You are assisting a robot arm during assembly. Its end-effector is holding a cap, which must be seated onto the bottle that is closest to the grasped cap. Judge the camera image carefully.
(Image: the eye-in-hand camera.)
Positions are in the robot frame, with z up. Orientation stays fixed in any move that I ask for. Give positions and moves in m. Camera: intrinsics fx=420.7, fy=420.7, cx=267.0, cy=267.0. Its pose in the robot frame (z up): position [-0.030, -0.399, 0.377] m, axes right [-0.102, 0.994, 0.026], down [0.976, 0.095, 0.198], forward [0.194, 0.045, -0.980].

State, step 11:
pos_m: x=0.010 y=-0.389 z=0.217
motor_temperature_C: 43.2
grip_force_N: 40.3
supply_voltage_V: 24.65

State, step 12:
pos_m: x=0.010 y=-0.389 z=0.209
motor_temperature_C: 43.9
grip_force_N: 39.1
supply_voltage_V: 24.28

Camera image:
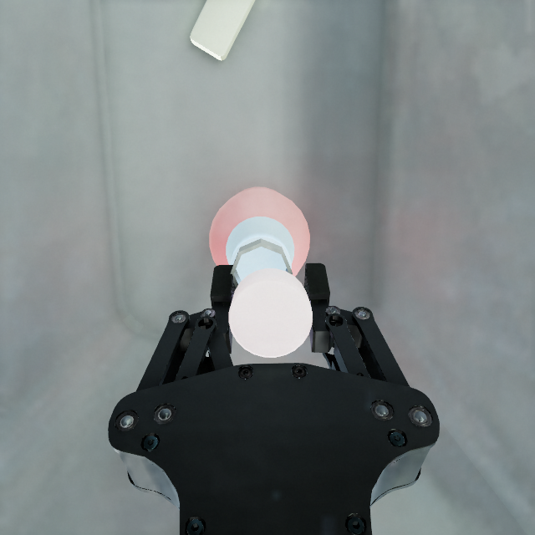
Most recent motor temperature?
43.9 C

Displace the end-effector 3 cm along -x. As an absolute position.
x=-0.020 y=-0.389 z=0.209
